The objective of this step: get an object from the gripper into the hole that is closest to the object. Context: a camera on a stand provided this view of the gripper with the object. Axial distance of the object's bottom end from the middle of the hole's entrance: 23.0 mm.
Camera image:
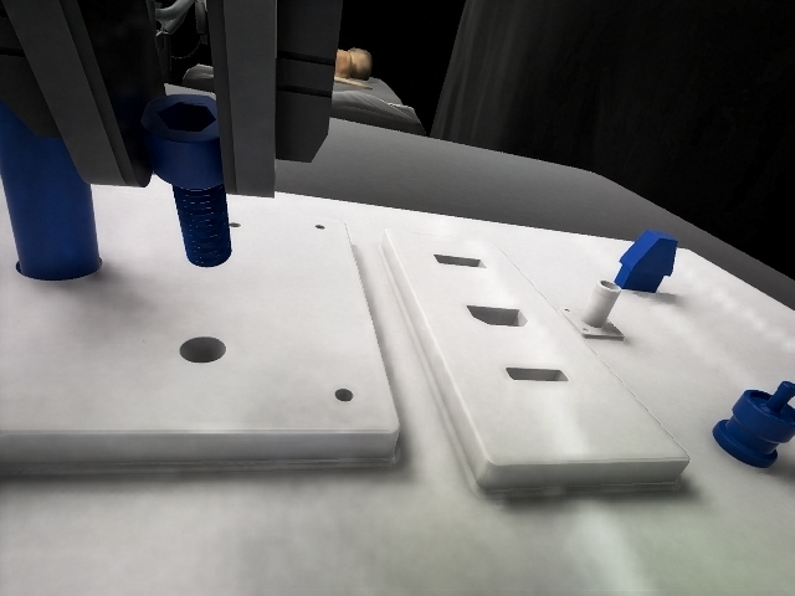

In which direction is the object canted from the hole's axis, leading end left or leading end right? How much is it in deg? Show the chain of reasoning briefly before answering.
Leading end at [209, 252]
20 mm back along its center line: [195, 164]
If it were straight, that would be at [210, 145]
The difference has a component of 14.4 px left
At about 6.77 px/mm, that's 14.4 / 6.77 = 2.1 mm
Its top leans asin(2.1 / 20) = 6° that way, so its leading end points right
=> right, 6 deg
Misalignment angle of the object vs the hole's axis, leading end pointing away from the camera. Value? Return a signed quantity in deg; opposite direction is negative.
+21
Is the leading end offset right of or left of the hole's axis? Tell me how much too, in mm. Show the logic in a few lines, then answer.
Leading end at [209, 252], hole at [203, 349]
Gap along the axis ≈ 23.0 mm
Pushed straight in, it lands at [208, 349]
Its miss has a component of 5.0 px right
Scale that way ≈ 5.1 px/mm
Offset = 5.0 / 5.1 = 1.0 mm
=> right, 1.0 mm
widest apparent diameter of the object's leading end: 46 px
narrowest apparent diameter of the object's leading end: 31 px
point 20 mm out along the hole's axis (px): [203, 265]
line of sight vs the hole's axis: 53 deg
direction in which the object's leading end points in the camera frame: [-0.21, 0.60, 0.77]
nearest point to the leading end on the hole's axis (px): [203, 251]
